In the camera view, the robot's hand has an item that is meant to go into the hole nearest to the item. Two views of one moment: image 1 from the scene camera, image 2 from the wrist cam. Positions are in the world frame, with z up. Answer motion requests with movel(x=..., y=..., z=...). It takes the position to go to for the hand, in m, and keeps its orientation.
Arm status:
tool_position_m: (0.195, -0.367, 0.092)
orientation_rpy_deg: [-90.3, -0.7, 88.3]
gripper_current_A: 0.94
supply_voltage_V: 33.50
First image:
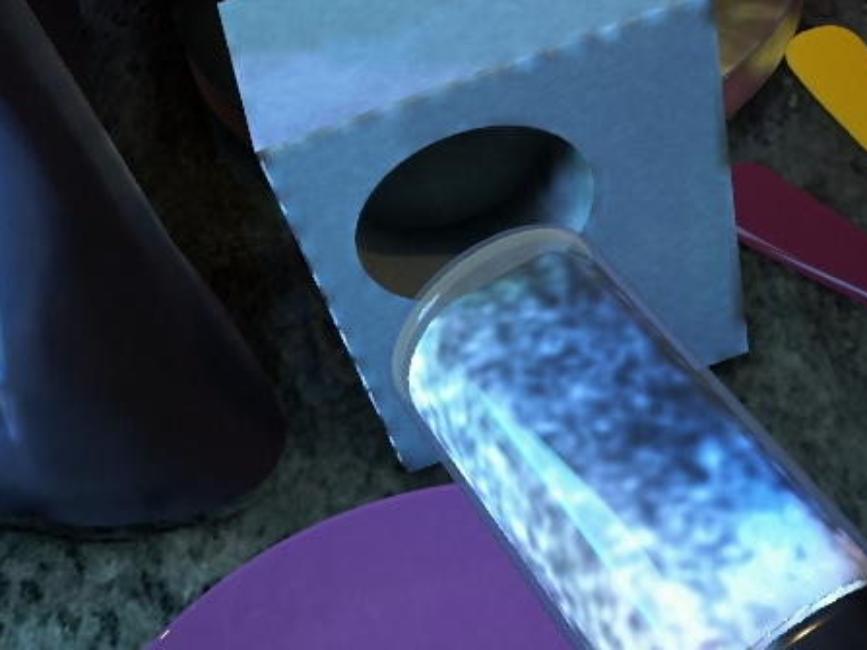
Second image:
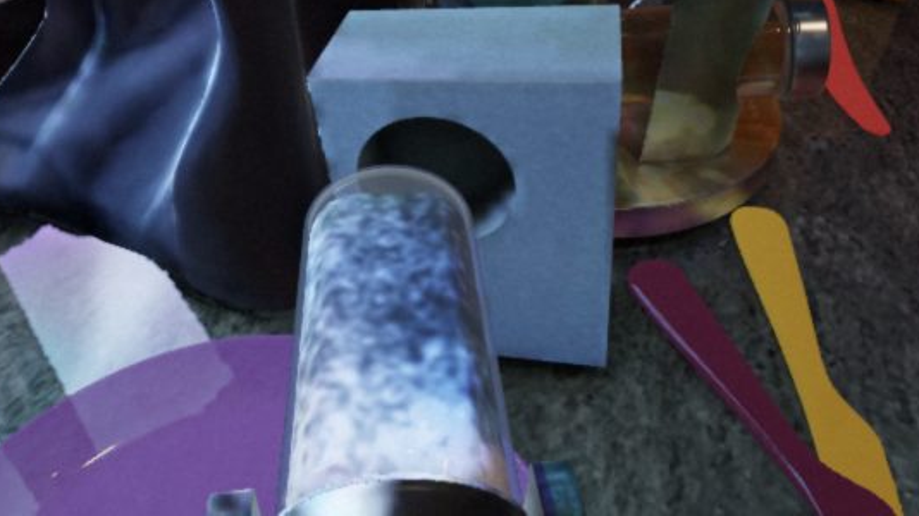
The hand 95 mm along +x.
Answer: movel(x=0.290, y=-0.367, z=0.092)
